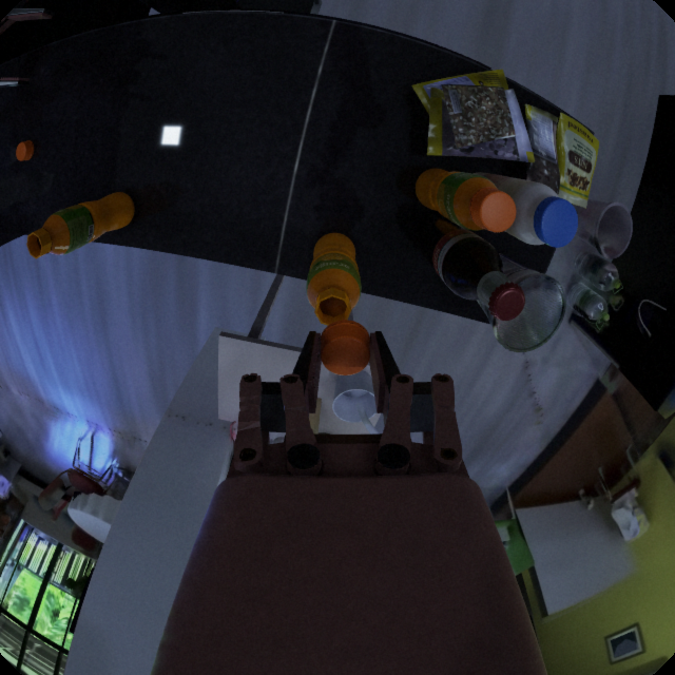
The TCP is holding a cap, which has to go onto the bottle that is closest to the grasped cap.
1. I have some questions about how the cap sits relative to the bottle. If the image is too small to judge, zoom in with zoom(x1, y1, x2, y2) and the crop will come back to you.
zoom(260, 270, 380, 390)
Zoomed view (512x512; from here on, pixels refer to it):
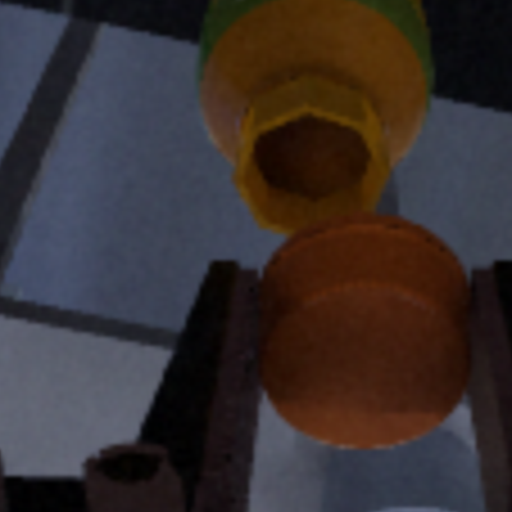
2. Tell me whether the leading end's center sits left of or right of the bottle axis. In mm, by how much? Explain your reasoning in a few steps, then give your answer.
Leading end at (363, 302), bottle at (311, 176)
Gap along the axis ≈ 34.7 mm
Pushed straight on, it lands at (359, 196)
Its miss has a component of 48.3 px right
Scale that way ≈ 5.85 px/mm
Offset = 48.3 / 5.85 = 8.3 mm
Answer: Right, 8.3 mm
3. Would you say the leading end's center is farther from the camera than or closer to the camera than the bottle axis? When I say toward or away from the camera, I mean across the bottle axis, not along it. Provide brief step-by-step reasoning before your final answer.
Leading end at (363, 302), bottle at (311, 176)
Gap along the axis ≈ 34.7 mm
Pushed straight on, it lands at (359, 196)
Its miss has a component of 19.5 px farther from the camera
Scale that way ≈ 5.15 px/mm
Offset = 19.5 / 5.15 = 3.8 mm
Answer: Farther
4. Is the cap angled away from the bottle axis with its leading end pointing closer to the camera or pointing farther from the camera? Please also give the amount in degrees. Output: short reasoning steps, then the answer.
If it were straight, the cap would be seen about 32° from end-on
It's seen about 36° from end-on
Its tail end leans 36 - 32 = 4° farther from the camera, so its leading end points closer to the camera
Answer: Closer, 4 degrees
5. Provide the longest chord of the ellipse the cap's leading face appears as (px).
214 px
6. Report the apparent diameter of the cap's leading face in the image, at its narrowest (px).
172 px
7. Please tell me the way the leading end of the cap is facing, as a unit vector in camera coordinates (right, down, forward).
[0.00, -0.57, 0.82]
